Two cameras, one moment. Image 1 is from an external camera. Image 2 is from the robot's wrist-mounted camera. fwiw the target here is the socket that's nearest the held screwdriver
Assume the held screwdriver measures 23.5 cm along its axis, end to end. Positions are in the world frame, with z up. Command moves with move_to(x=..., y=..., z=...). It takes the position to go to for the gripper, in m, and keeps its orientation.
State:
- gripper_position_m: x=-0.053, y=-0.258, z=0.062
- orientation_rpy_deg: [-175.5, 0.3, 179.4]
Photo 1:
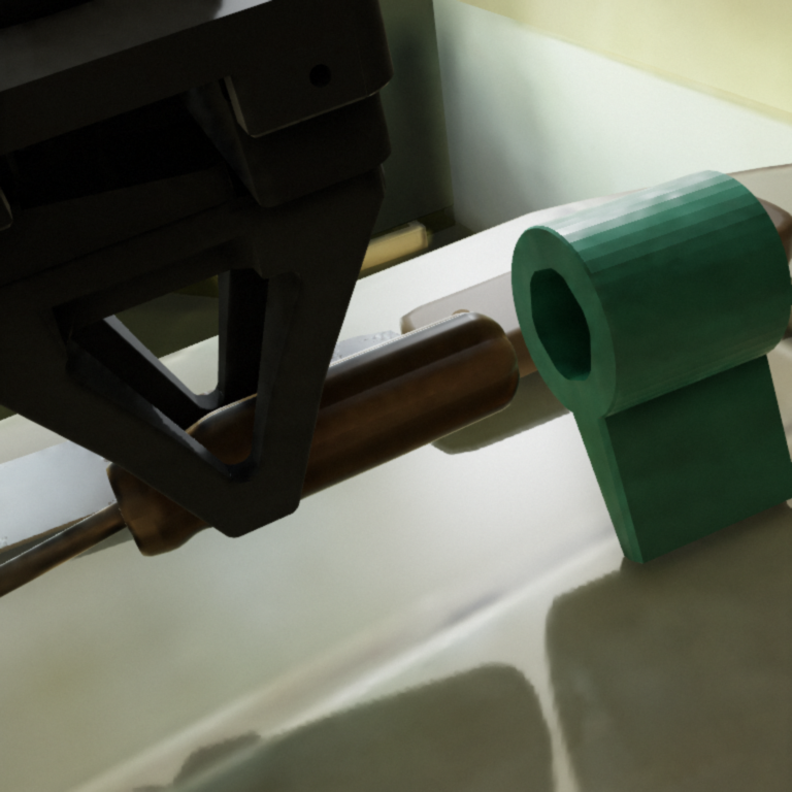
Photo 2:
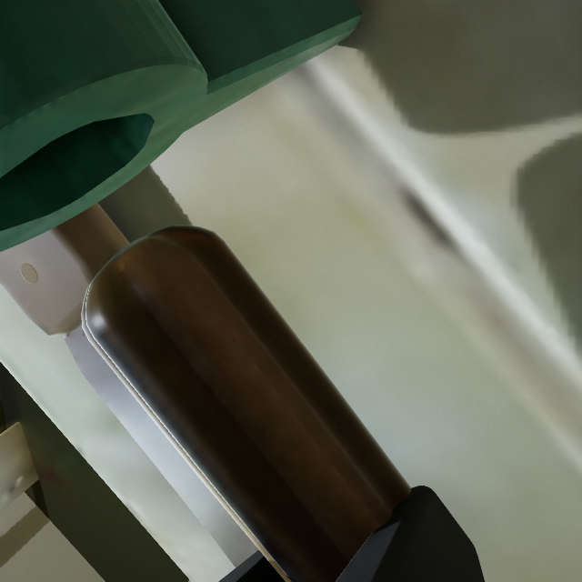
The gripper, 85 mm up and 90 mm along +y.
move_to(x=-0.053, y=-0.168, z=0.147)
